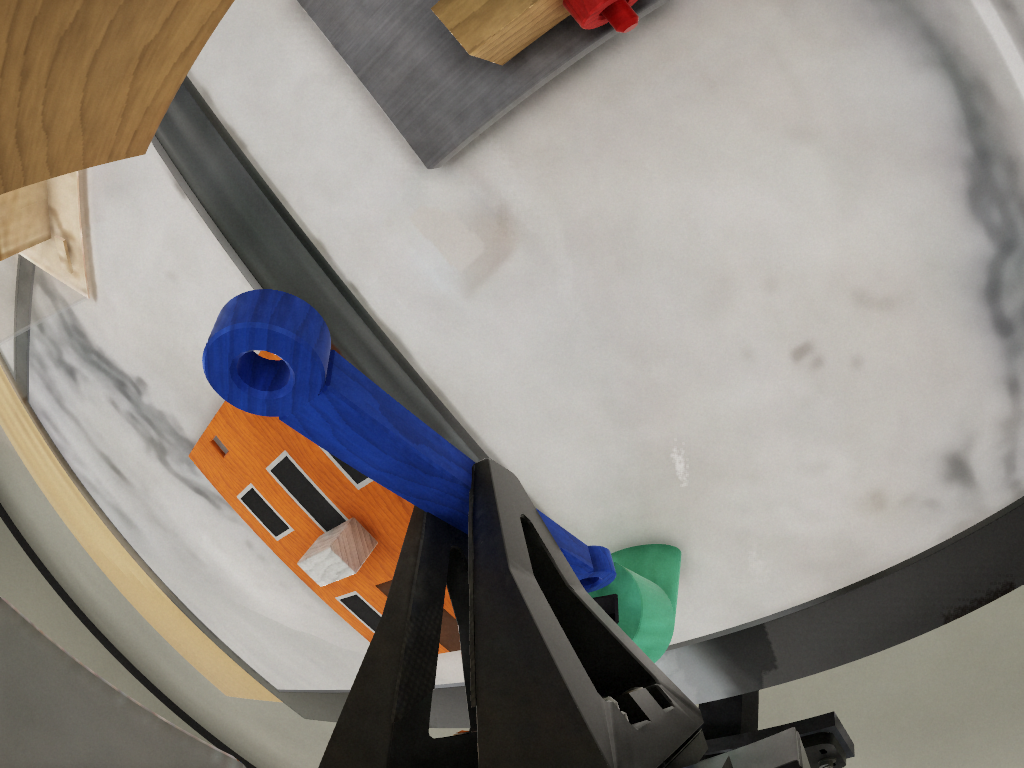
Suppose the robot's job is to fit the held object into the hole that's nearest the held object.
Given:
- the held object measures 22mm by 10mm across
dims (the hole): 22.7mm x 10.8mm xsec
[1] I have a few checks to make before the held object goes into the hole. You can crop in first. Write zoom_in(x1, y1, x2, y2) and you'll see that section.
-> zoom_in(550, 510, 690, 650)
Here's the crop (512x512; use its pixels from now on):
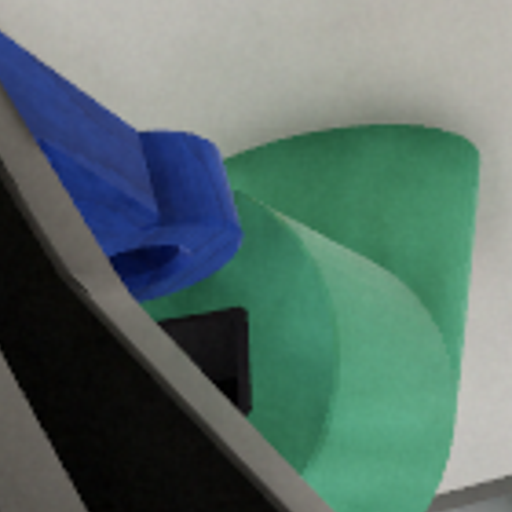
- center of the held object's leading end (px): (165, 249)
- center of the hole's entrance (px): (140, 377)
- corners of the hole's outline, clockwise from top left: (48, 344), (235, 313), (239, 412), (48, 438)
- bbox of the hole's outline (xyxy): [48, 313, 239, 438]
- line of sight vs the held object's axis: 27°
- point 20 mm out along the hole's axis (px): (42, 345)
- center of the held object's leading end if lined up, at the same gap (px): (94, 362)
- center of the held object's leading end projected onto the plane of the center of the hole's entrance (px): (208, 268)
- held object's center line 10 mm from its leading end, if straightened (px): (117, 227)
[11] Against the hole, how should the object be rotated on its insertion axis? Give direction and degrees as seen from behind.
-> Clockwise 12°
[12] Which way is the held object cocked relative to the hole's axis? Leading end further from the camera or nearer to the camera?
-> further
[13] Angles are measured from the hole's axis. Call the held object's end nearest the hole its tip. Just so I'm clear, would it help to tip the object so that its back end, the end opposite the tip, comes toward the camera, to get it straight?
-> No
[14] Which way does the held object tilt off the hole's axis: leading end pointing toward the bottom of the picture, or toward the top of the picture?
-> down
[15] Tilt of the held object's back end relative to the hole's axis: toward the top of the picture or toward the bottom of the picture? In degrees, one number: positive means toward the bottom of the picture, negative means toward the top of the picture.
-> -2
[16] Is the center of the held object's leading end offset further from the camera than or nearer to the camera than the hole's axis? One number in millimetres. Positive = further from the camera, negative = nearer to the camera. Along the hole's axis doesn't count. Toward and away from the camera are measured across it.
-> -2.5
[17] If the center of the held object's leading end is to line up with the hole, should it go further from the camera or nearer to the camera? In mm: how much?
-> further, 2.5 mm
